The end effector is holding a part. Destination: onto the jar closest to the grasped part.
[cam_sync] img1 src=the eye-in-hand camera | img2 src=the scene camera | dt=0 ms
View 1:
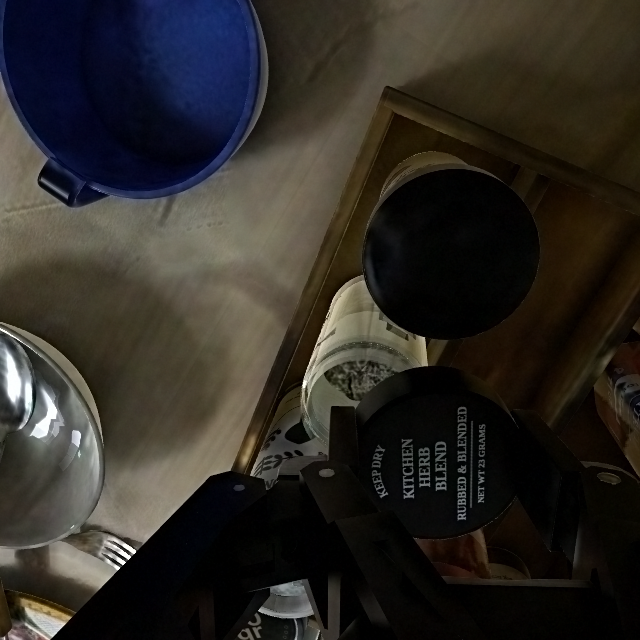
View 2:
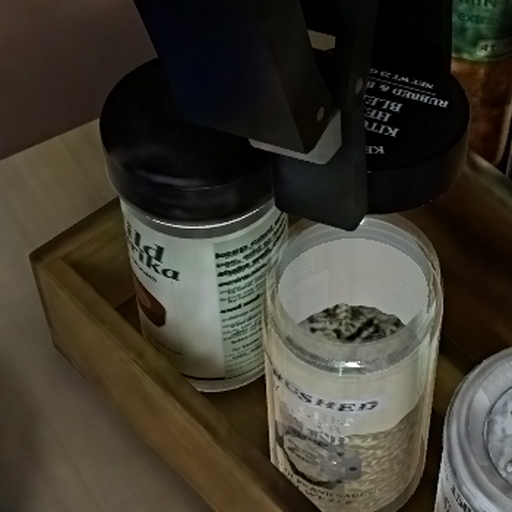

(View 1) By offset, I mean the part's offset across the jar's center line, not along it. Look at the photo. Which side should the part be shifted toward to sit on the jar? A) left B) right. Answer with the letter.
A
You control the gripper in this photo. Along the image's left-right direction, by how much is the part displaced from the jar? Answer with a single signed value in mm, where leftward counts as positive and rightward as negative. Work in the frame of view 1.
-21 mm
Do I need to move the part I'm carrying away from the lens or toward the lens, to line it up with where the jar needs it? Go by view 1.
I need to move it away from the lens.
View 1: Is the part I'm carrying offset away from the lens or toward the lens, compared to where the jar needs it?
It's offset toward the lens.
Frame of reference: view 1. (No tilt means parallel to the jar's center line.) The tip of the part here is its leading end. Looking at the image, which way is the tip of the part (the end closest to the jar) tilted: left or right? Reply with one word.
left
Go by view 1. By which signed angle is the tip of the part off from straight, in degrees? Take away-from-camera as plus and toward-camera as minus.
+2°
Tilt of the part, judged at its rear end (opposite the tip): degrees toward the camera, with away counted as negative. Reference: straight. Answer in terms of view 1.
2°
